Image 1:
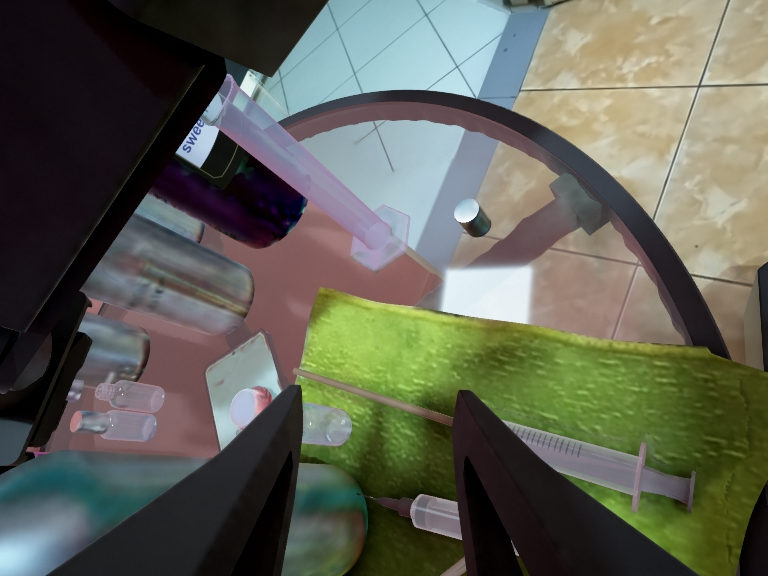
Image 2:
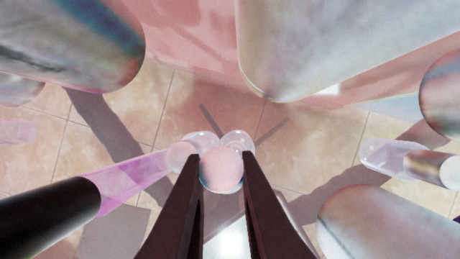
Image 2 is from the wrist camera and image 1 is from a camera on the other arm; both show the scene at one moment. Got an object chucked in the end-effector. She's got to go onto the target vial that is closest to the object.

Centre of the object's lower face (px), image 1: [80, 391]
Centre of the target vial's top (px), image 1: [99, 390]
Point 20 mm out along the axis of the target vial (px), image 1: [73, 386]
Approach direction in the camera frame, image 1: [0.52, 0.33, 0.78]
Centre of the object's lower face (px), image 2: [227, 174]
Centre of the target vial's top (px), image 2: [234, 155]
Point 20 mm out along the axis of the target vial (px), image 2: [232, 162]
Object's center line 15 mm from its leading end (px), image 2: [222, 170]
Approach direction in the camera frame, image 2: [0.06, -0.03, 1.00]
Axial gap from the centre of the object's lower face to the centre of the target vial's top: 17 mm
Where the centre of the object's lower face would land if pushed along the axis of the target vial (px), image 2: [229, 166]
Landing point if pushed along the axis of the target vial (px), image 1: [102, 394]
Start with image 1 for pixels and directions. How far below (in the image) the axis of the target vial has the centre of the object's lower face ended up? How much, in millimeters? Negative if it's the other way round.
+3
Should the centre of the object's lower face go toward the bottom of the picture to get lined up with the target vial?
No
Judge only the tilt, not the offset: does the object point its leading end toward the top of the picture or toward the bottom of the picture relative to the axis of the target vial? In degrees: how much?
2° up
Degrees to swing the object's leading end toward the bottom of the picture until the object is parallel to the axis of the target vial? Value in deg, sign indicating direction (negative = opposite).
+2
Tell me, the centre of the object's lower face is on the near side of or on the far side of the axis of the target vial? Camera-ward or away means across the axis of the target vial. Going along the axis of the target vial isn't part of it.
Near side
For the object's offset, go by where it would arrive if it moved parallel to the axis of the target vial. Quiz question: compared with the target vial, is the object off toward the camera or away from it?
Toward it
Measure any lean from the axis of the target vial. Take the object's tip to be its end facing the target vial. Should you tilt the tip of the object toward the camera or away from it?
away
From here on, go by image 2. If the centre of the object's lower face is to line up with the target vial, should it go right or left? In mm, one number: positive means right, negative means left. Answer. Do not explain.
+3
